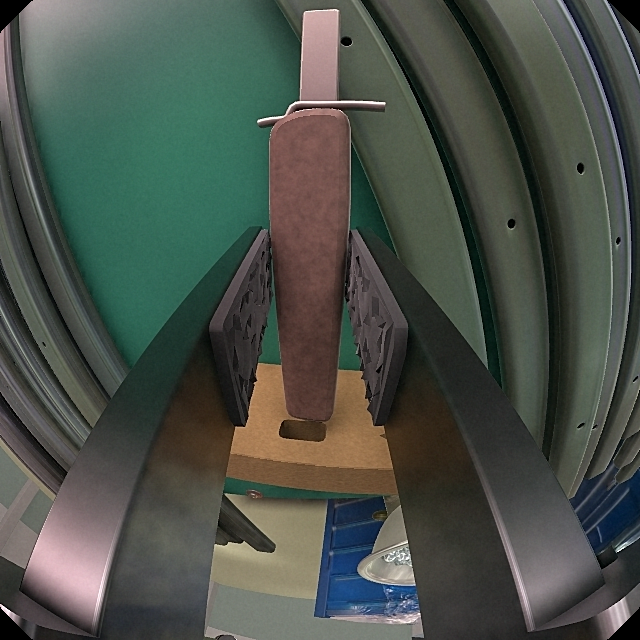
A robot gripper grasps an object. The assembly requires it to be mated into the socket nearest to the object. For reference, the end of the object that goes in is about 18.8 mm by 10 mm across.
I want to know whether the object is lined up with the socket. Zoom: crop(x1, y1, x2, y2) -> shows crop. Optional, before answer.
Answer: crop(170, 280, 430, 540)
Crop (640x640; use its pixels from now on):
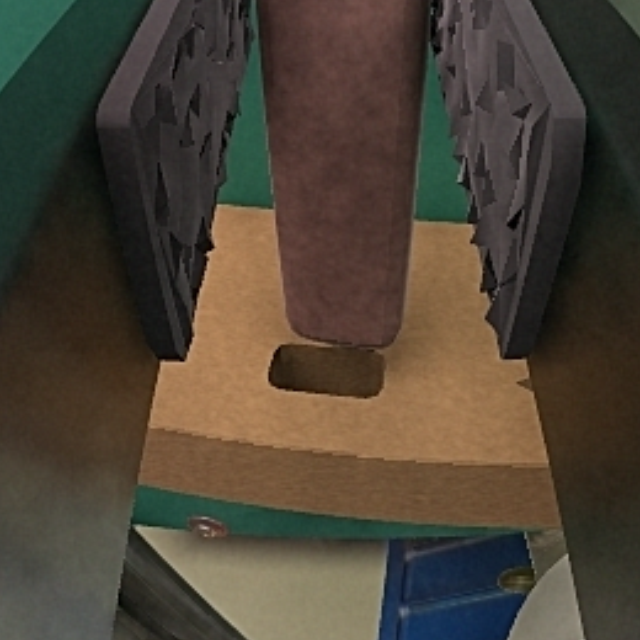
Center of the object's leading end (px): [346, 330]
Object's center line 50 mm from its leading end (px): [346, 37]
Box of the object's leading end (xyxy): [292, 304, 398, 357]
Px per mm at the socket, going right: 6.0
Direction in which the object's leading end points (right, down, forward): [-0.02, 0.89, 0.46]
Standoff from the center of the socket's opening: 9.6 mm
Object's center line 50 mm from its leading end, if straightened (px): [343, 42]
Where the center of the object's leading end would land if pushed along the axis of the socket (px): [347, 368]
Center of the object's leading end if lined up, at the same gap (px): [325, 332]
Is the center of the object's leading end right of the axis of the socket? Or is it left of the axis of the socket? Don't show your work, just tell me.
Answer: Right
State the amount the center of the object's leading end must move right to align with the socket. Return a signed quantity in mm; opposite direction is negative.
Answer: -3.4
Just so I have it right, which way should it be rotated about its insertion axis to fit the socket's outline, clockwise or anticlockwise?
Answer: Anticlockwise
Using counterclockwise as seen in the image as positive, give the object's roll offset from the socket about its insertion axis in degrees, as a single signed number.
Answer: -4
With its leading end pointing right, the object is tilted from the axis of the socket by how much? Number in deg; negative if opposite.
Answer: -1
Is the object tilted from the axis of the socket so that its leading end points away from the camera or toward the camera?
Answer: Toward
